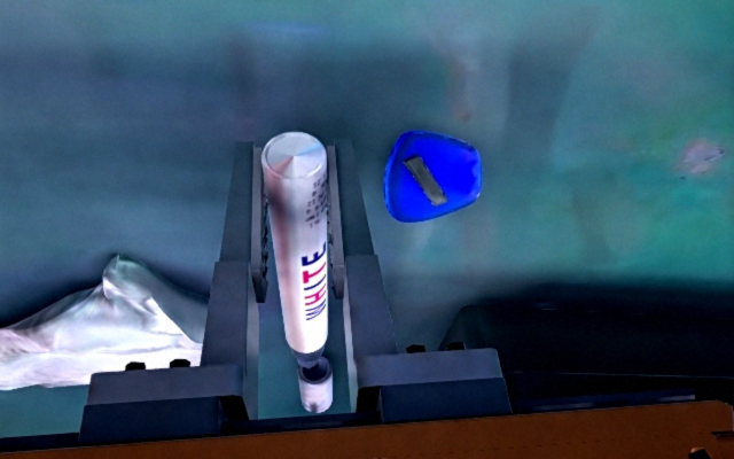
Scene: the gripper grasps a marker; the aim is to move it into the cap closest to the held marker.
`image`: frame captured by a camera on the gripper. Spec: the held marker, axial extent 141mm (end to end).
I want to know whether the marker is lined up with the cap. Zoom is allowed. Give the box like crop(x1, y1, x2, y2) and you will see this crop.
crop(250, 310, 370, 430)
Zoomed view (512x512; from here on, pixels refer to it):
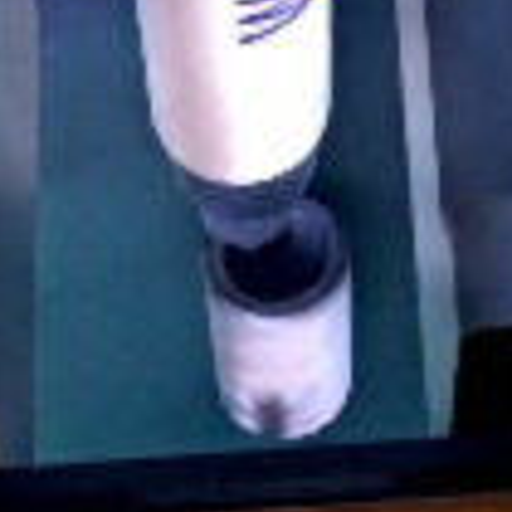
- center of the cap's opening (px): (276, 253)
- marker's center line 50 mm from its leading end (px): (235, 26)
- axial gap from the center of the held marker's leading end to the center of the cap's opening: 7 mm
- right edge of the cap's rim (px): (329, 248)
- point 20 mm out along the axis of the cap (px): (268, 149)
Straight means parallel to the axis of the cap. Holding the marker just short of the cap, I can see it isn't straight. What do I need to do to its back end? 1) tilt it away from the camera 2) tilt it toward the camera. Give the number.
1
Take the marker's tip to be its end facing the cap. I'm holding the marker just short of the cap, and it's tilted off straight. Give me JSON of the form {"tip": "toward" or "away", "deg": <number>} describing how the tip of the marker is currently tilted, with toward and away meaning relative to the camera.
{"tip": "away", "deg": 9}
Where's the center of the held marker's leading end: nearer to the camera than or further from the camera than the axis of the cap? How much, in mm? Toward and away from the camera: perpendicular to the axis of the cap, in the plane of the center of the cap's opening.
nearer, 2 mm
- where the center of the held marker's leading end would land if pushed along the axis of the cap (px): (253, 276)
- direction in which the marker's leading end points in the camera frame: [-0.05, 0.56, 0.83]
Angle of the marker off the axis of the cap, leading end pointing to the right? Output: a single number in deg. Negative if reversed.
0
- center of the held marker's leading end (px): (251, 243)
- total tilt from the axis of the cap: 9°
